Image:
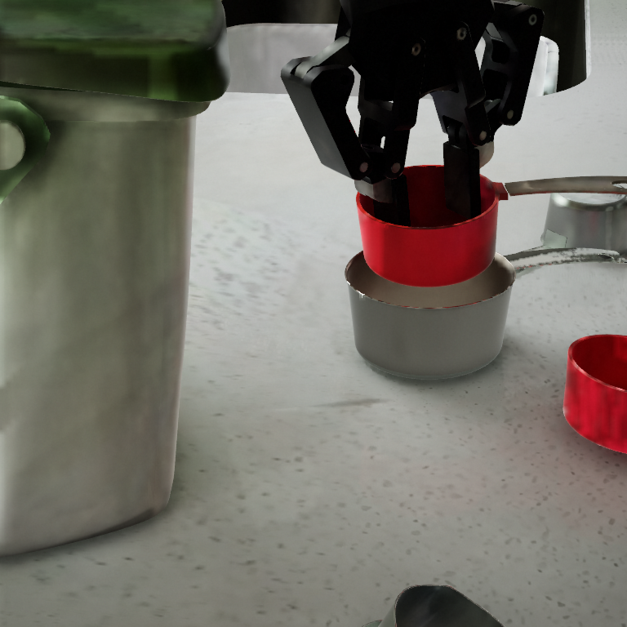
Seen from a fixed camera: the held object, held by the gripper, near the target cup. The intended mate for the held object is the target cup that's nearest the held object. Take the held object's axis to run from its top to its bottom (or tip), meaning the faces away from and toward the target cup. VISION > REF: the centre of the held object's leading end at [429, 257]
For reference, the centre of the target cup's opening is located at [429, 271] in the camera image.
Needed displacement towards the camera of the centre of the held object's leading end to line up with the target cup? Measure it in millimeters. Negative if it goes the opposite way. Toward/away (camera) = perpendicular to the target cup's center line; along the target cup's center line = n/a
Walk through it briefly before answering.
Bottom at [429, 257], target cup at [429, 271]
Gap along the axis ≈ 7.6 mm
Pushed straight in, it lands at [429, 270]
Its miss has a component of 0.8 px farther from the camera
Scale that way ≈ 0.84 px/mm
Offset = 0.8 / 0.84 = 1.0 mm
So: 1.0
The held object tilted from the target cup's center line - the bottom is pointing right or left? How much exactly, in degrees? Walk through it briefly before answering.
Bottom at [429, 257]
30 mm back along its center line: [428, 205]
If it were straight, that would be at [430, 204]
The difference has a component of 2.2 px left
At about 1.98 px/mm, that's 2.2 / 1.98 = 1.1 mm
Its top leans asin(1.1 / 30) = 2° that way, so its bottom points right
So: Right, 2°
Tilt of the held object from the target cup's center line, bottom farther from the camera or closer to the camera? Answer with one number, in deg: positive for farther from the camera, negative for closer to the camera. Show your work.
Bottom at [429, 257]
30 mm back along its center line: [428, 205]
If it were straight, that would be at [430, 204]
The difference has a component of 1.4 px closer to the camera
At about 0.78 px/mm, that's 1.4 / 0.78 = 1.8 mm
Its top leans asin(1.8 / 30) = 3° that way, so its bottom points farther from the camera
So: 3
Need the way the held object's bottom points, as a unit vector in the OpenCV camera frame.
[0.07, 0.85, 0.52]
